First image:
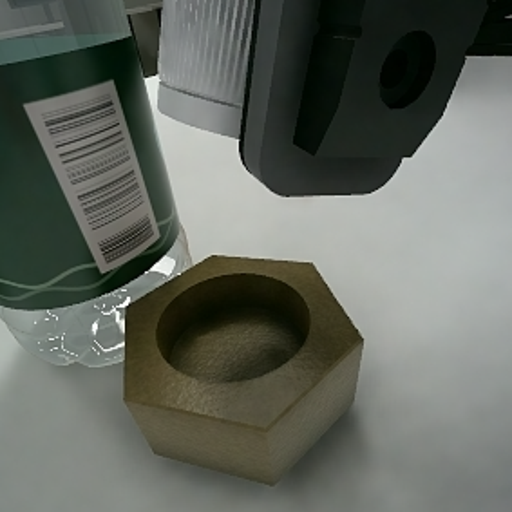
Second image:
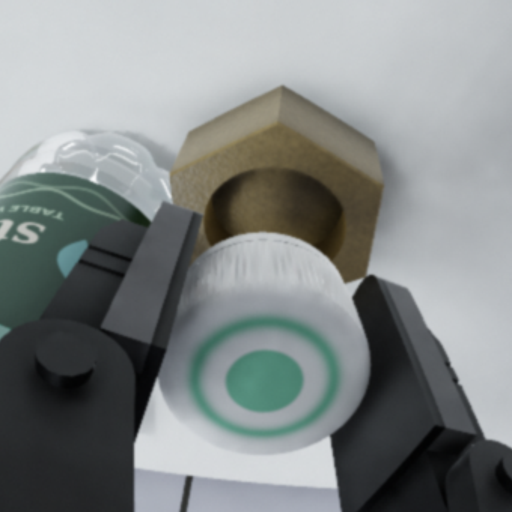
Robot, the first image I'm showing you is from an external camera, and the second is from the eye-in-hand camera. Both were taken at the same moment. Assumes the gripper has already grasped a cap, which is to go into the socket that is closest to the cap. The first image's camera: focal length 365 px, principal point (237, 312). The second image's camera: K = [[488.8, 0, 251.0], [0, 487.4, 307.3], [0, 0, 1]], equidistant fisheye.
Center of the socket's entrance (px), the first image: (232, 319)
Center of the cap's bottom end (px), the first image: (248, 127)
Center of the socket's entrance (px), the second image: (274, 228)
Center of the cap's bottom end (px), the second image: (261, 314)
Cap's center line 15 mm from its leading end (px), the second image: (264, 363)
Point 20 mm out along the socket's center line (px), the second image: (268, 286)
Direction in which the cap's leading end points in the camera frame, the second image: [-0.01, -0.47, 0.88]
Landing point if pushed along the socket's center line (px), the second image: (275, 193)
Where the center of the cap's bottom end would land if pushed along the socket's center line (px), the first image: (264, 297)
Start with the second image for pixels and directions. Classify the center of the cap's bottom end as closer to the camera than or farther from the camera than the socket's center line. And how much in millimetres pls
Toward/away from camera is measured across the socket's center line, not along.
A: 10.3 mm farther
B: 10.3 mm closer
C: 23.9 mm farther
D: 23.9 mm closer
B
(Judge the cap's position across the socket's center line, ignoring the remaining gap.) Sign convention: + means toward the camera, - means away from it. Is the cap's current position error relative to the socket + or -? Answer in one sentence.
The error is +.
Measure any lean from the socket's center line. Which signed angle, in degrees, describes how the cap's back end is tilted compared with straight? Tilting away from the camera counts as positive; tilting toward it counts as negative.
-20°
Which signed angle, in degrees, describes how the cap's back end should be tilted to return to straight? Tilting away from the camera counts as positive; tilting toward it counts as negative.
+20°
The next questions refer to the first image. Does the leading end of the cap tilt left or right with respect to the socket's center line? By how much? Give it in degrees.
Left, 19°
